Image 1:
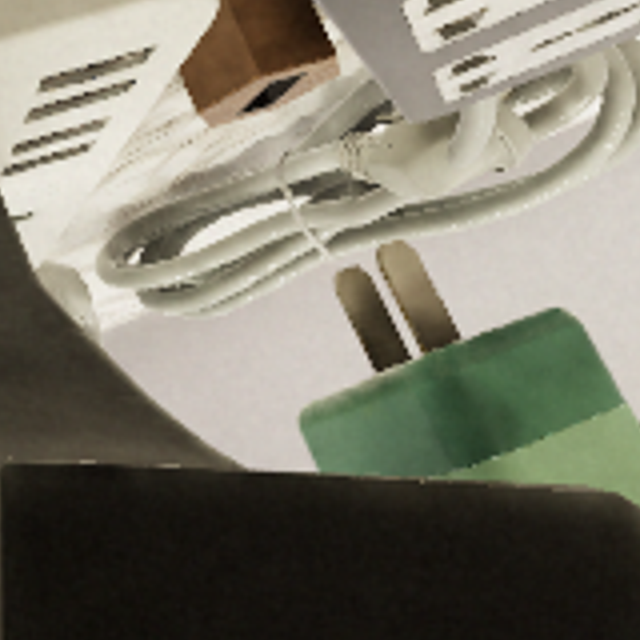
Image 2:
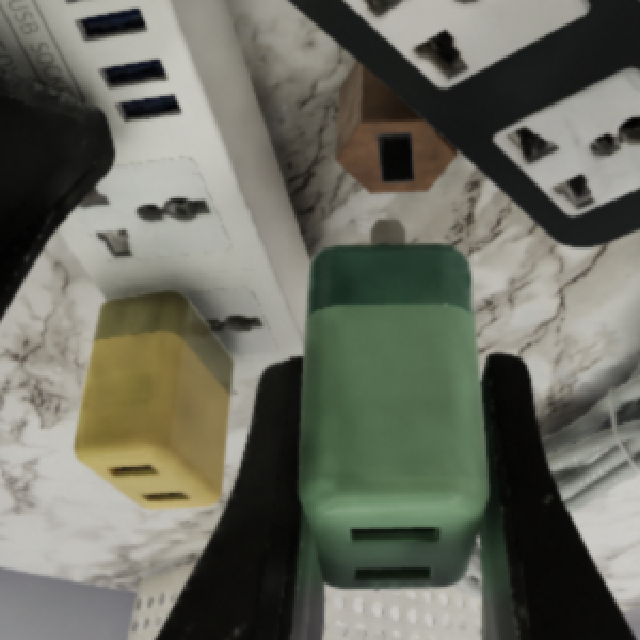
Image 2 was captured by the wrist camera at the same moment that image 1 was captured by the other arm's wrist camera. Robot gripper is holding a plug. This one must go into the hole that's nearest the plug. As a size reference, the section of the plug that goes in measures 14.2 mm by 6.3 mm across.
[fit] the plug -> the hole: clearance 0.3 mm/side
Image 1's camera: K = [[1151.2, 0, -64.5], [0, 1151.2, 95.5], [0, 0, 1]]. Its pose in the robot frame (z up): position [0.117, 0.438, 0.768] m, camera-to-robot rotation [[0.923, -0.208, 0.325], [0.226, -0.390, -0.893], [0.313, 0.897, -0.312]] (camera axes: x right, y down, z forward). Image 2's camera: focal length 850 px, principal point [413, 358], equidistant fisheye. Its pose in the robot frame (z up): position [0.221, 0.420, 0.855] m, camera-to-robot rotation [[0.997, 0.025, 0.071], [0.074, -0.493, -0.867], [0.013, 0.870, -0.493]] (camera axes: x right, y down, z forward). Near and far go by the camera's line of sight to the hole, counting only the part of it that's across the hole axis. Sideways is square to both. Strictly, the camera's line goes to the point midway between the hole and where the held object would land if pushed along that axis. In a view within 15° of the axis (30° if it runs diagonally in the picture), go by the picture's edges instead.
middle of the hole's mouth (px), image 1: [270, 94]
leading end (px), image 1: [366, 255]
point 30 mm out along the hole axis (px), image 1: [349, 268]
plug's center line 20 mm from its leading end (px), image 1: [432, 385]
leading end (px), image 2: [387, 242]
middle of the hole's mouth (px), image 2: [396, 158]
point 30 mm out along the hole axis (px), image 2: [396, 269]
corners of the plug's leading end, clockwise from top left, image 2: [373, 218], [402, 218], [400, 266], [373, 266]
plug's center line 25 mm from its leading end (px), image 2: [389, 352]
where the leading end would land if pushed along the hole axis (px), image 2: [388, 132]
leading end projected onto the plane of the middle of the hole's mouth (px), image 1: [284, 77]
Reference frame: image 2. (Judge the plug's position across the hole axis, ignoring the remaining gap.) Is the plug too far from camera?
No
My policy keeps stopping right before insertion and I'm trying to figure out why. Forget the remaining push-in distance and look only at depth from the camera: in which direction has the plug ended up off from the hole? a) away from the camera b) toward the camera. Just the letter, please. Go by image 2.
b
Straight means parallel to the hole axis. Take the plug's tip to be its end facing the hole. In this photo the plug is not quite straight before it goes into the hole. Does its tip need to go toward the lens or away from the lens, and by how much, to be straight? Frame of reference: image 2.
Toward the lens, 3°
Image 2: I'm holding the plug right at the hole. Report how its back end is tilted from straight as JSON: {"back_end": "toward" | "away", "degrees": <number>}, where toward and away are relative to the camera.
{"back_end": "toward", "degrees": 3}
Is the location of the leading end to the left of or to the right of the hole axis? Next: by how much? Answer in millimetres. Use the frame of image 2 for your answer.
left, 1.7 mm
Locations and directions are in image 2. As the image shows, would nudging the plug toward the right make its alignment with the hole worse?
No
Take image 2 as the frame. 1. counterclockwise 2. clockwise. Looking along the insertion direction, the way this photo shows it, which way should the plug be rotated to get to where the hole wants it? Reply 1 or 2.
1
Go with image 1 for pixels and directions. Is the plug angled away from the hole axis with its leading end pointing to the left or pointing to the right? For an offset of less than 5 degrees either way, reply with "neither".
neither
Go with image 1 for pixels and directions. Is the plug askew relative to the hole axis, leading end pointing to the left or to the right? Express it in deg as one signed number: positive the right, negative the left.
-2
